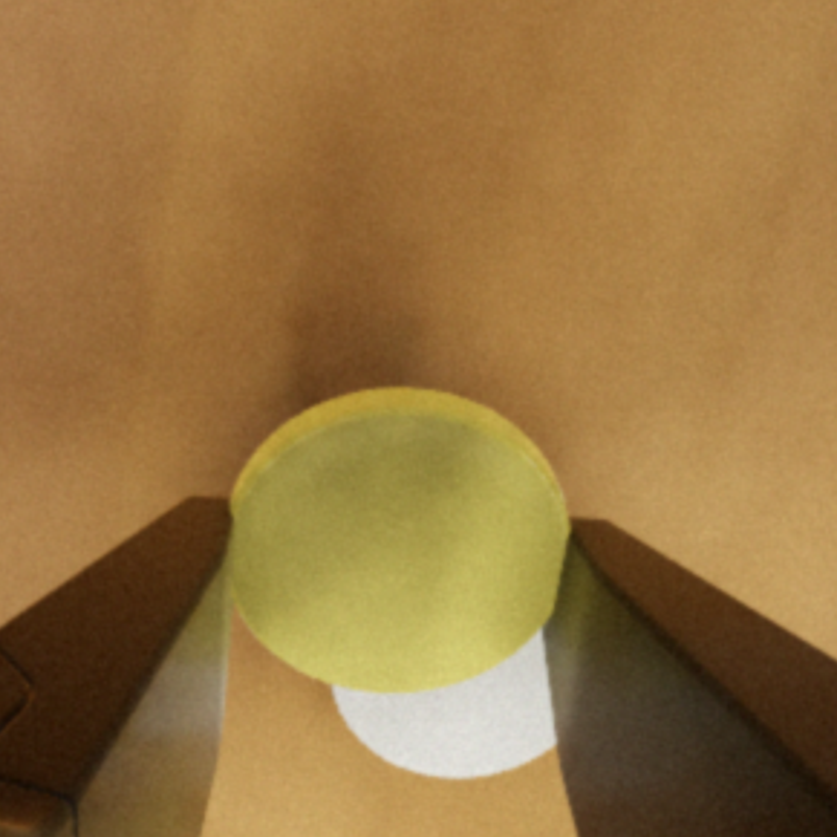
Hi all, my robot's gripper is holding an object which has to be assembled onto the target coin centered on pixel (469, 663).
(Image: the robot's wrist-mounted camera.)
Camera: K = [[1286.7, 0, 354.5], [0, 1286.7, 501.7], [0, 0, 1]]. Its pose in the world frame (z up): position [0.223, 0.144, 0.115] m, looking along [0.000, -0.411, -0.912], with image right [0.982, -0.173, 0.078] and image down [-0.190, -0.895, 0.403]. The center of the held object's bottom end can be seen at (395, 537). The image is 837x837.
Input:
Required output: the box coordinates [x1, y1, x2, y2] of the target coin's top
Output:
[328, 536, 608, 780]

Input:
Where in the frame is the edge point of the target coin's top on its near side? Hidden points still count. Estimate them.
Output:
(435, 541)

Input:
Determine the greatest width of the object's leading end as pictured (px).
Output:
340 px

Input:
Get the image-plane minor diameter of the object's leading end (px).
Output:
281 px

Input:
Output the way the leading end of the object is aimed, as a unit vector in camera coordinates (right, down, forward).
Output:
[-0.01, -0.53, 0.85]

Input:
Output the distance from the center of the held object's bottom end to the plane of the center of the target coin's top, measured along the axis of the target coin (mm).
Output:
14 mm

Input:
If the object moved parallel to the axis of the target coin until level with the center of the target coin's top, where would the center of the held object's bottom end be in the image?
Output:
(379, 471)

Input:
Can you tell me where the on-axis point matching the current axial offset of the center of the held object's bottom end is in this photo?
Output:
(495, 745)

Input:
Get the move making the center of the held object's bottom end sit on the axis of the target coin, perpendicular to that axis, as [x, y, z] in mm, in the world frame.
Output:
[5.5, -22.5, 0.0]

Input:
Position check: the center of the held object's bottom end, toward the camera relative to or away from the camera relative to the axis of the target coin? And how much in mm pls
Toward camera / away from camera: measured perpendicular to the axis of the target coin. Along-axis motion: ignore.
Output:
toward, 23 mm

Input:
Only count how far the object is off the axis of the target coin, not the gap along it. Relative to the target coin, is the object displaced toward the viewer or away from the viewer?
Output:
Toward the viewer

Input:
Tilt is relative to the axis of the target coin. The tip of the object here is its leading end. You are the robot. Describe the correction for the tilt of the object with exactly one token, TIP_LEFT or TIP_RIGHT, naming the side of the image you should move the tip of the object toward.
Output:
TIP_LEFT

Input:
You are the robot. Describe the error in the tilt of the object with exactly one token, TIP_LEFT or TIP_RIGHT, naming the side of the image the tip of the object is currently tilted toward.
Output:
TIP_RIGHT

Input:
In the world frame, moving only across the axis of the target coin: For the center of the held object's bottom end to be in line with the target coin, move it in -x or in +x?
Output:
+x

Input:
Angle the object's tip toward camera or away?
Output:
away

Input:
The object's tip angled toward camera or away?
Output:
toward

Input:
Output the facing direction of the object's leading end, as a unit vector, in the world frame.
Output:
[0.09, 0.13, -0.99]

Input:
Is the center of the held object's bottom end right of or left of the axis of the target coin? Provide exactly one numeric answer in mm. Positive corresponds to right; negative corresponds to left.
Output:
-3

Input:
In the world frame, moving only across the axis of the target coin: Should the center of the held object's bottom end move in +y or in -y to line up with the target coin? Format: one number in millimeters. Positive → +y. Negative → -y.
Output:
-23

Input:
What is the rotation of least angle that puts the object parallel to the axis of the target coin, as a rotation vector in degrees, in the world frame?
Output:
[-8, 5, 0]

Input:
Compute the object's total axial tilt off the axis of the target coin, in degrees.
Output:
9 degrees
